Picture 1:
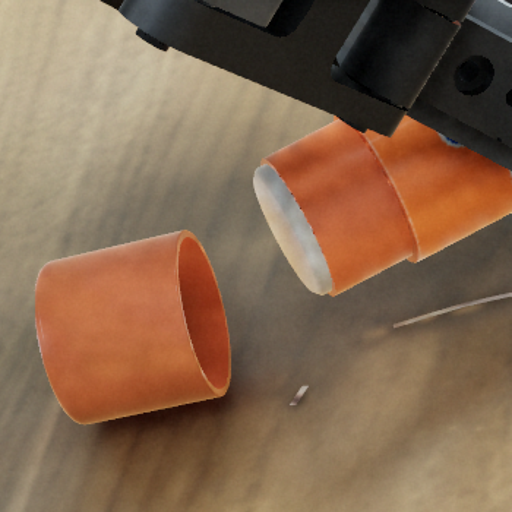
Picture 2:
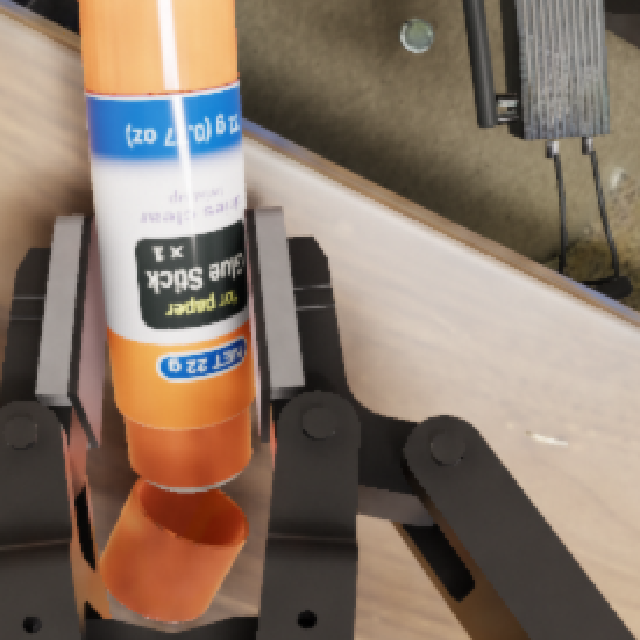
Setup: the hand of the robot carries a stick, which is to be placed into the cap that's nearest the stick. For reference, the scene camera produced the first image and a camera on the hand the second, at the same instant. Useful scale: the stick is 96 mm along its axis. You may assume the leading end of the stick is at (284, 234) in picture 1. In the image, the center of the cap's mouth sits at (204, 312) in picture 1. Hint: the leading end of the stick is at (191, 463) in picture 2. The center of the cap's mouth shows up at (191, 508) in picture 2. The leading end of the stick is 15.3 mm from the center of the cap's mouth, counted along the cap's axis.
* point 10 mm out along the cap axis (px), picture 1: (263, 299)
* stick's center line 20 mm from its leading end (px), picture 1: (394, 177)
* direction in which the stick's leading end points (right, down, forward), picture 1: [-0.88, 0.46, -0.08]
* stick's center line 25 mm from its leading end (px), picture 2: (182, 357)
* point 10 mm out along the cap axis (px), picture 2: (209, 474)
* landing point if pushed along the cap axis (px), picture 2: (164, 518)
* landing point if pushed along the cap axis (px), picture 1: (193, 255)

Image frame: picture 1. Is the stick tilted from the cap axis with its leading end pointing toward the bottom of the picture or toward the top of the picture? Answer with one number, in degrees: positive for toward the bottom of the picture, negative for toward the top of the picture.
+15

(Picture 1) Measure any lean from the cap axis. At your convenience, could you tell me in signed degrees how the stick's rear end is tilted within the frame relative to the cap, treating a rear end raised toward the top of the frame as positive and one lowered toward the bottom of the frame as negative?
+15°

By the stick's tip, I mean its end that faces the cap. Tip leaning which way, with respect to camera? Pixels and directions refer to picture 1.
Toward the camera.

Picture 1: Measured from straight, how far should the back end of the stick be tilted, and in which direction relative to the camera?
21°, toward the camera

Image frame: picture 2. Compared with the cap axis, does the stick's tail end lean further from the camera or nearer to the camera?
nearer

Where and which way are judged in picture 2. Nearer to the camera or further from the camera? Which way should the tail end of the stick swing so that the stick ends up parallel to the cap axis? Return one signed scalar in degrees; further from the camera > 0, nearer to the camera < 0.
+9

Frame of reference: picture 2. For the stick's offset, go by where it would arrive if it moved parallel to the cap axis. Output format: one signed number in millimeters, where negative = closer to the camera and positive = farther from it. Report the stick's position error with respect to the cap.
-8.5
